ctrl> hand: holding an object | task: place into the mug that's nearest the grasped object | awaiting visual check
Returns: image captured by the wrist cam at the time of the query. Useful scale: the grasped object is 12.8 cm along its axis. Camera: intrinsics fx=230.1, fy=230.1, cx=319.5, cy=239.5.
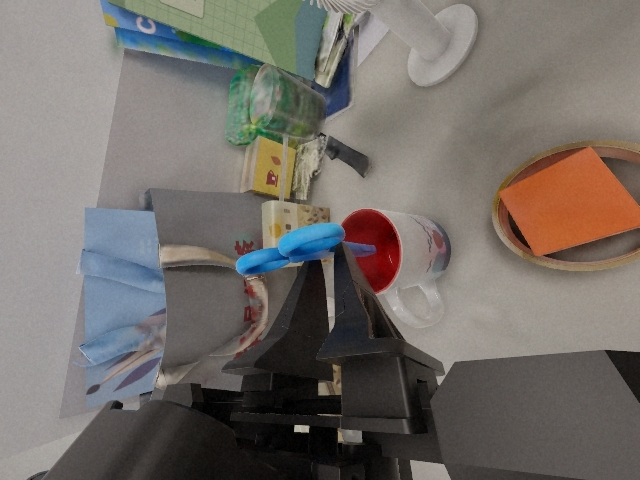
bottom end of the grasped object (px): (371, 251)
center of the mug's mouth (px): (362, 251)
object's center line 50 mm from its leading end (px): (344, 250)
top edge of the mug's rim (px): (360, 211)
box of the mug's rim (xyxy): [335, 211, 398, 293]
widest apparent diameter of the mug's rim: 82 px
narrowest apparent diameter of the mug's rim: 63 px
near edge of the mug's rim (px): (399, 250)
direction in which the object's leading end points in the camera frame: [0.57, 0.05, 0.82]
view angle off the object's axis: 22°
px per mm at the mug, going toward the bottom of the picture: 1.1
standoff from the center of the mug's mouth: 0.7 mm
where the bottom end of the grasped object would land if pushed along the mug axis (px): (372, 251)
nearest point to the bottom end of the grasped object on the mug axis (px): (362, 251)
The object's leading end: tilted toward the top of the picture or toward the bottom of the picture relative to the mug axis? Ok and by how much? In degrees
down, 1°
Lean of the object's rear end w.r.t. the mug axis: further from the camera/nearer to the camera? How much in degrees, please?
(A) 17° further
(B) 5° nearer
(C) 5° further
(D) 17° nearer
D
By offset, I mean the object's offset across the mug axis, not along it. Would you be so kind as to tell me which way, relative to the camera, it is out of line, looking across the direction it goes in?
Toward the camera
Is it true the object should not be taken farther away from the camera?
No
